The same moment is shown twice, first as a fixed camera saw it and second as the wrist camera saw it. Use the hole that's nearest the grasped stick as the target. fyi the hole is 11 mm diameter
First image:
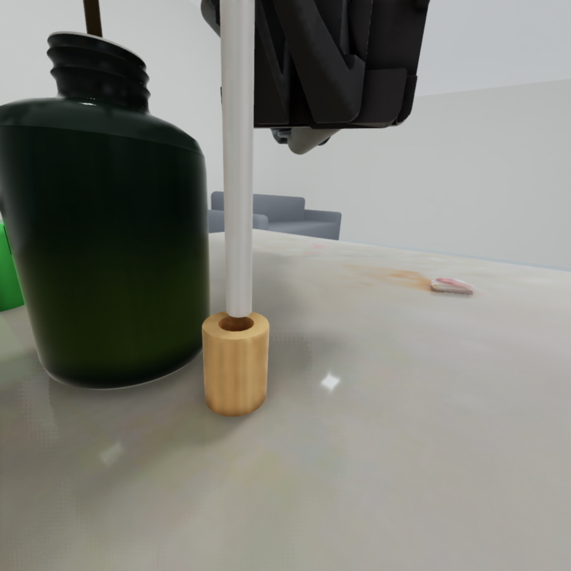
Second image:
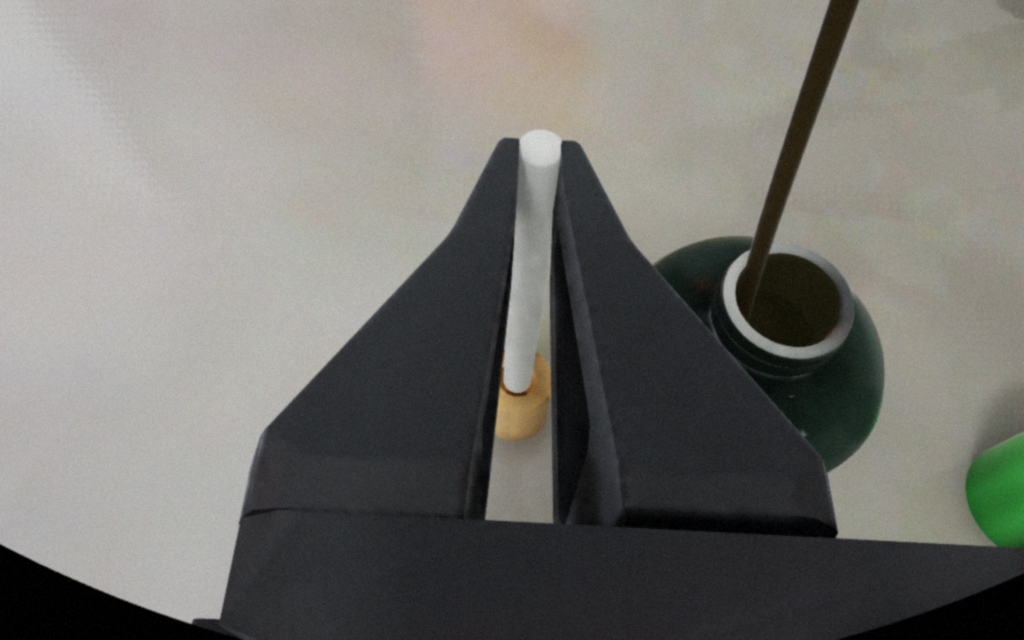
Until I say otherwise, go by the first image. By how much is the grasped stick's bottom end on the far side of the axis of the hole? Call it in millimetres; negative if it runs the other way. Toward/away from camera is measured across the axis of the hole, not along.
+1.6
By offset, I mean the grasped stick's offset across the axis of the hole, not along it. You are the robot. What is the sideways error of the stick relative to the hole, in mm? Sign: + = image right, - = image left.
+0.8 mm
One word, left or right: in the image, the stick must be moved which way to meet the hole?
left
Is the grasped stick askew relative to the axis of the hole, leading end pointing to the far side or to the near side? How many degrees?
0°
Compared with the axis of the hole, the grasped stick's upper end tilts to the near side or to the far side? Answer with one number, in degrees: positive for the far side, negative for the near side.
0
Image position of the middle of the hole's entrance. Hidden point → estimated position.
[236, 323]
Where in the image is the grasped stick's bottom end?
[239, 313]
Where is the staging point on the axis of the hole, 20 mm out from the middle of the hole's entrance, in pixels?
[236, 261]
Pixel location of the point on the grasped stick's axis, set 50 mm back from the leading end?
[238, 136]
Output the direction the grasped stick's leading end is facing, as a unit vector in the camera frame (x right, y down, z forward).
[-0.05, 0.95, 0.31]
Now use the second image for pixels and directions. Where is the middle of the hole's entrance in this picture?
[517, 378]
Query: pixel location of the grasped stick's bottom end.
[517, 380]
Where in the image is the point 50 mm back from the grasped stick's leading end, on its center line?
[525, 299]
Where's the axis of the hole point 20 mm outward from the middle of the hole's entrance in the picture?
[519, 350]
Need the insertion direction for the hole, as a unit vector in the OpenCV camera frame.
[-0.02, 0.44, 0.90]
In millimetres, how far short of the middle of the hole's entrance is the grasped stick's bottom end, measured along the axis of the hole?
2.7 mm
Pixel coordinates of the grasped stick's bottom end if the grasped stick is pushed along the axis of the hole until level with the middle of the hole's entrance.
[516, 384]
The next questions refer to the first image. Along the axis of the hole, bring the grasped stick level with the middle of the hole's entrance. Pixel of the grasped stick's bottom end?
[239, 320]
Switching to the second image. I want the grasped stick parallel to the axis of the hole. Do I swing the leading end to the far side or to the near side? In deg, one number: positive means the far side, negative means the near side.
0
